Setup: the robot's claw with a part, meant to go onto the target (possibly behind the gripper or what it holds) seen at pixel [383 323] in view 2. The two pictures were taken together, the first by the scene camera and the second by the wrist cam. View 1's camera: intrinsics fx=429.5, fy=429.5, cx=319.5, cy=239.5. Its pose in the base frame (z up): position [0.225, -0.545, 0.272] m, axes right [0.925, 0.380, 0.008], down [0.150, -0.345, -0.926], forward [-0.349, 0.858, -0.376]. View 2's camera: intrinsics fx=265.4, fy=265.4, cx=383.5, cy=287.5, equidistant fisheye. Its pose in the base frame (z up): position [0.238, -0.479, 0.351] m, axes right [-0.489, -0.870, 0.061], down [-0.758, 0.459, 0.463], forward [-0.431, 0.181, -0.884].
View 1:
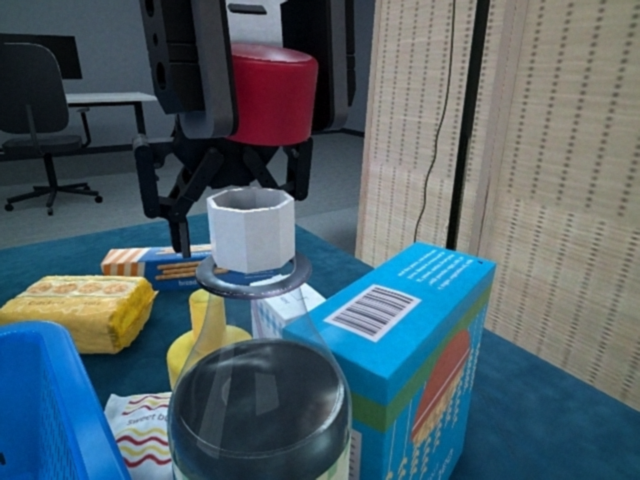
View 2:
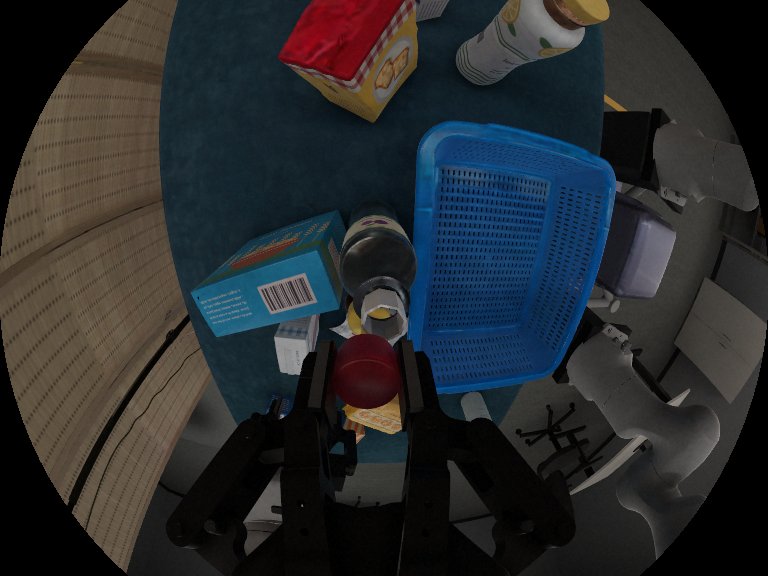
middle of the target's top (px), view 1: (250, 198)
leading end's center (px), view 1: (260, 128)
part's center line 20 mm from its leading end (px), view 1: (264, 55)
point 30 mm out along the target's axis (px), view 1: (244, 84)
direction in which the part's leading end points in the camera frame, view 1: [-0.12, 0.85, 0.51]
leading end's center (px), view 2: (366, 360)
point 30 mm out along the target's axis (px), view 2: (388, 363)
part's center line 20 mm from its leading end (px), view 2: (366, 384)
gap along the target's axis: 17 mm
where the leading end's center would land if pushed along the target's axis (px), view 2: (366, 338)
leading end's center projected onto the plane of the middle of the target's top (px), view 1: (262, 186)
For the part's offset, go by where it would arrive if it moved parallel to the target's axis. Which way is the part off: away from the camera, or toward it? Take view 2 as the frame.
away
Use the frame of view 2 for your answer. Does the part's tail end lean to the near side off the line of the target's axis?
yes
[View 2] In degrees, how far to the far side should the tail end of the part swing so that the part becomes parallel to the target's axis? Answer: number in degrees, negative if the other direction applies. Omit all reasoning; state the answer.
11.1
